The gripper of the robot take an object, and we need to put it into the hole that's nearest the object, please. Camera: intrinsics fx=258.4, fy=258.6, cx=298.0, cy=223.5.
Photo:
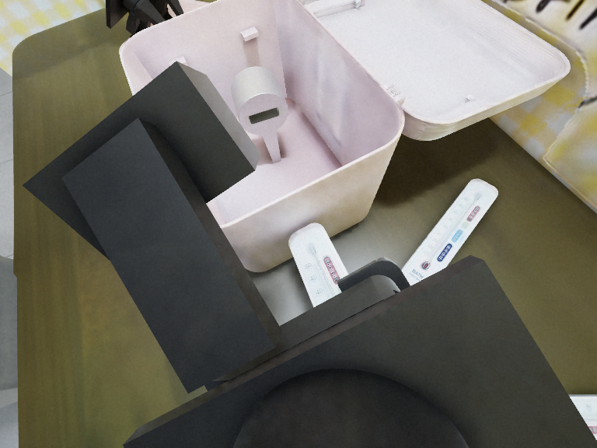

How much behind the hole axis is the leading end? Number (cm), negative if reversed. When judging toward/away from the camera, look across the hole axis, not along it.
0.16
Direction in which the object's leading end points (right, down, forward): [-0.33, -0.73, 0.60]
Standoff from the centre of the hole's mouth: 12.62 cm

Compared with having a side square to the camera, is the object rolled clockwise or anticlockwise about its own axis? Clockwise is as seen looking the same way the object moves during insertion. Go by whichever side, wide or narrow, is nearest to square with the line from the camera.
Anticlockwise
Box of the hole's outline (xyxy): [247, 106, 279, 124]

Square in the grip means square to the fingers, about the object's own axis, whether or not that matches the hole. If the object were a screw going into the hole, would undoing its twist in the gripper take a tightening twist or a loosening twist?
It would take a loosening twist of 5 degrees.

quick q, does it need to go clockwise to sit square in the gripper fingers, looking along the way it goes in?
no

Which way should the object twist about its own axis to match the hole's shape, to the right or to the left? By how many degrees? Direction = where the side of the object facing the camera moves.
Right, 11°

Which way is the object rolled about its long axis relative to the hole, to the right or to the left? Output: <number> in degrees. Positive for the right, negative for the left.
-11

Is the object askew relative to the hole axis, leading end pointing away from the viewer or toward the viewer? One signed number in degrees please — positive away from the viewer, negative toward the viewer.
13
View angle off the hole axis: 43°
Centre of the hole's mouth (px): (264, 115)
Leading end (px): (303, 230)
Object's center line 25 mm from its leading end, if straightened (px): (314, 260)

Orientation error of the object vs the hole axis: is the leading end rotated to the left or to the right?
Left
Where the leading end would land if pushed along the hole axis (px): (264, 117)
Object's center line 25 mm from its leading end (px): (315, 256)
